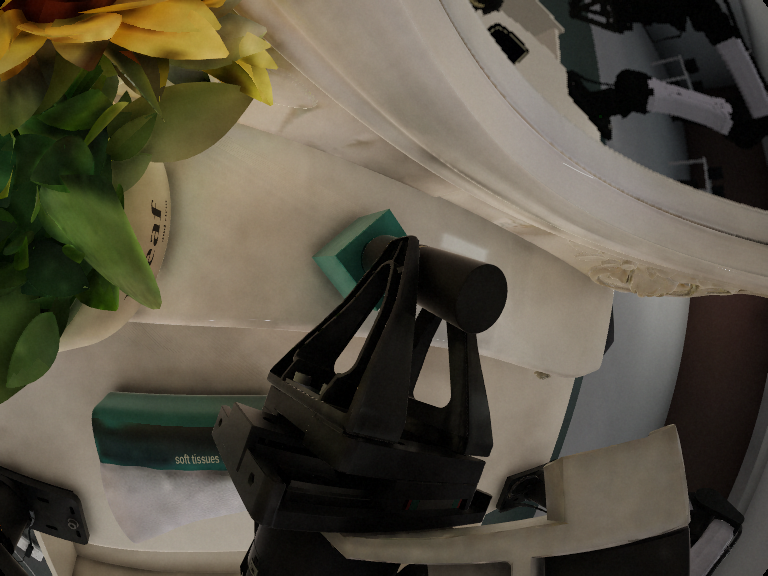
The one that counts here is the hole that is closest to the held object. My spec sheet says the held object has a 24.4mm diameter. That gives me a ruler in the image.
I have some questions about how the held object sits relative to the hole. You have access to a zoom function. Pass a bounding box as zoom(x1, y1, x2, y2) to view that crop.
zoom(300, 160, 530, 390)
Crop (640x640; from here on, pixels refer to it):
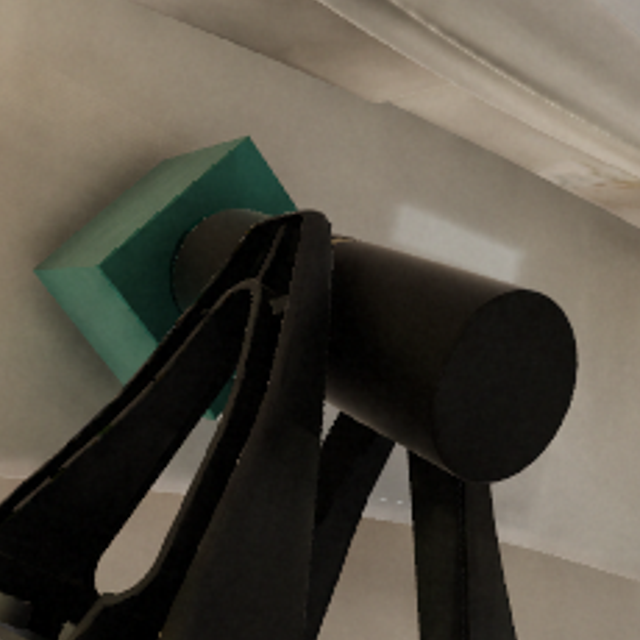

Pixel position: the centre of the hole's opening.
(228, 276)

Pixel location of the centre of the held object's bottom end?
(232, 273)

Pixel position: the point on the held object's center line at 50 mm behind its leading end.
(393, 340)

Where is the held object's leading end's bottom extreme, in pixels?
(227, 337)

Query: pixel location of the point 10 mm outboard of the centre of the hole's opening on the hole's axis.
(255, 275)

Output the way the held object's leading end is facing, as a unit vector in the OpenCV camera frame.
[-0.45, -0.26, 0.85]

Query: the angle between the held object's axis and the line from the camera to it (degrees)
29°

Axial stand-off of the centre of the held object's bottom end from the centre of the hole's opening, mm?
5 mm

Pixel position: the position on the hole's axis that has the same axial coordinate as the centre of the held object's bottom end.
(240, 276)

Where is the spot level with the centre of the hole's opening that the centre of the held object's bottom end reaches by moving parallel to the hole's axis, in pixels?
(220, 273)

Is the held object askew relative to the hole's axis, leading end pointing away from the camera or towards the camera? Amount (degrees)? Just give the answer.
away, 2°

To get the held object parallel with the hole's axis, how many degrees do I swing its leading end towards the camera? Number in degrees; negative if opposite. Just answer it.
+2

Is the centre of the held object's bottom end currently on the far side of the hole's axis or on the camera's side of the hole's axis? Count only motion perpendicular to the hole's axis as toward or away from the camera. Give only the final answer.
camera's side

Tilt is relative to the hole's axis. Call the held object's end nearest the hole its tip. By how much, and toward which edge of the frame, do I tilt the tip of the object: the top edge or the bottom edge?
11° toward the bottom edge

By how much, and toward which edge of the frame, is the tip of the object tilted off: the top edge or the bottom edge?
11° toward the top edge
